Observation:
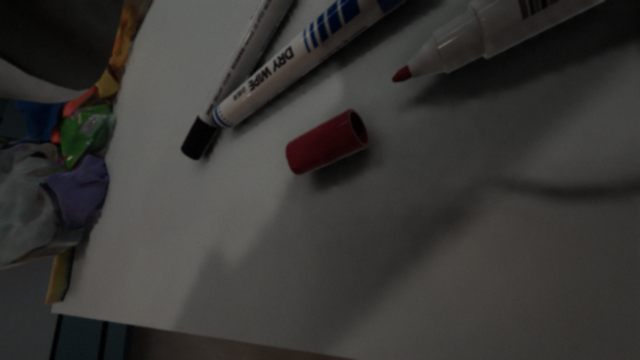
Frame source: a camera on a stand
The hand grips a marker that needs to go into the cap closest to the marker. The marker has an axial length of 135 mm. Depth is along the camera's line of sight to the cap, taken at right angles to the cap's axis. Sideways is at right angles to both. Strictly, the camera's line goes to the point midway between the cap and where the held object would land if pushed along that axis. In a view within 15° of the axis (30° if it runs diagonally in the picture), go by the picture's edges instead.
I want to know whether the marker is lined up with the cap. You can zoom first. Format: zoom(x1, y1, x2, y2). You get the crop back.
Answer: zoom(330, 0, 540, 210)
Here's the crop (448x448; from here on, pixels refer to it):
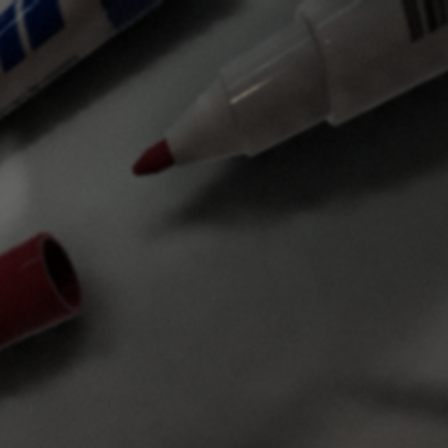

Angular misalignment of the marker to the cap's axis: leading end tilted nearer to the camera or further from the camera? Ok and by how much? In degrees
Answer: further, 3 degrees

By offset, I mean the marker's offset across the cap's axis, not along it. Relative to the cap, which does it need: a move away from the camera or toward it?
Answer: toward
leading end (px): (132, 172)
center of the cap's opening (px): (62, 272)
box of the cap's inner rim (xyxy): [42, 238, 79, 306]
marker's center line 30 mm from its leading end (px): (381, 31)
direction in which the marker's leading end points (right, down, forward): [-0.76, 0.27, 0.58]
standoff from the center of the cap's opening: 15.1 mm
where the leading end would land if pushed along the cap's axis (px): (47, 220)
